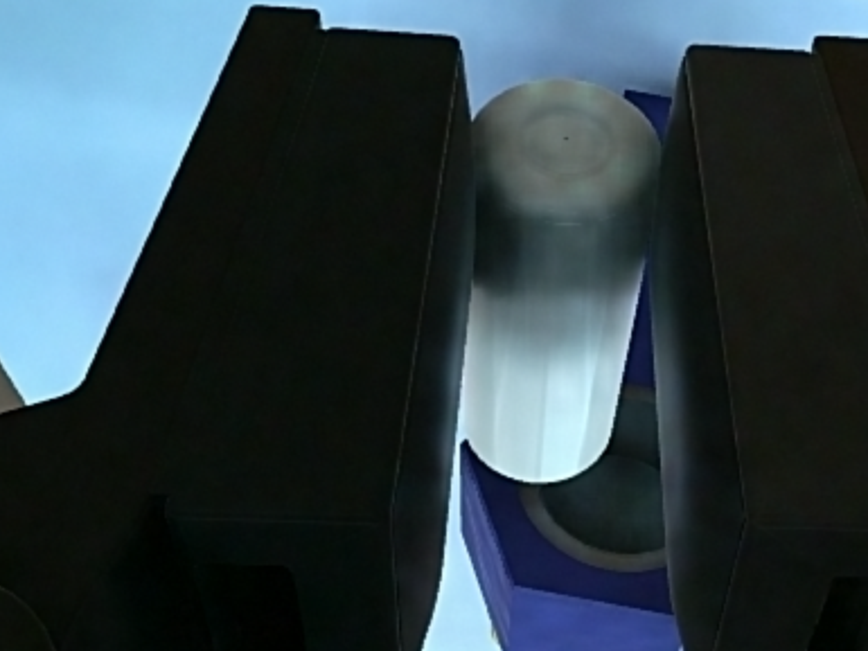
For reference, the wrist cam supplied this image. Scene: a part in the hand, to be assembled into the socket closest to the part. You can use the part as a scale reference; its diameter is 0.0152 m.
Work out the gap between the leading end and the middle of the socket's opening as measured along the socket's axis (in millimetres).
14.9
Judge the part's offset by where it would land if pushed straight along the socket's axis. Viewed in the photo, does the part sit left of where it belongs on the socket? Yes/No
Yes
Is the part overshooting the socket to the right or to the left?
left
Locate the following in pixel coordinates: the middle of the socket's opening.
(624, 472)
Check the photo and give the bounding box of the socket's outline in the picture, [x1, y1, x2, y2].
[534, 397, 713, 553]
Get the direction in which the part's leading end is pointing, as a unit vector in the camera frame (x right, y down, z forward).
[-0.10, 0.57, 0.82]
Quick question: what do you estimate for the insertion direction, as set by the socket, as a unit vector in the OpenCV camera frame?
[-0.10, 0.58, 0.81]
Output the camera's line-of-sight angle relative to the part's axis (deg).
32
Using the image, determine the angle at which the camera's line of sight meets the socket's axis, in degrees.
31
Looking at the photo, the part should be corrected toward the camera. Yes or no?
No
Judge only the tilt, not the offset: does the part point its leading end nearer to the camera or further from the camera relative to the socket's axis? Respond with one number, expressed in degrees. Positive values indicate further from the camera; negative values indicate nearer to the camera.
1
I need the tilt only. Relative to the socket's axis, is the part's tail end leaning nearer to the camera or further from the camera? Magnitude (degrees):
1 degree nearer
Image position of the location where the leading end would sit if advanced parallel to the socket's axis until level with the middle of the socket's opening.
(531, 490)
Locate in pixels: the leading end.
(537, 419)
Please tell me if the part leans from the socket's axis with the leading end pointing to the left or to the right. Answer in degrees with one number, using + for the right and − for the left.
0
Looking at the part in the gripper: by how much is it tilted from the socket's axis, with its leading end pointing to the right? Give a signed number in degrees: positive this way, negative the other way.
0
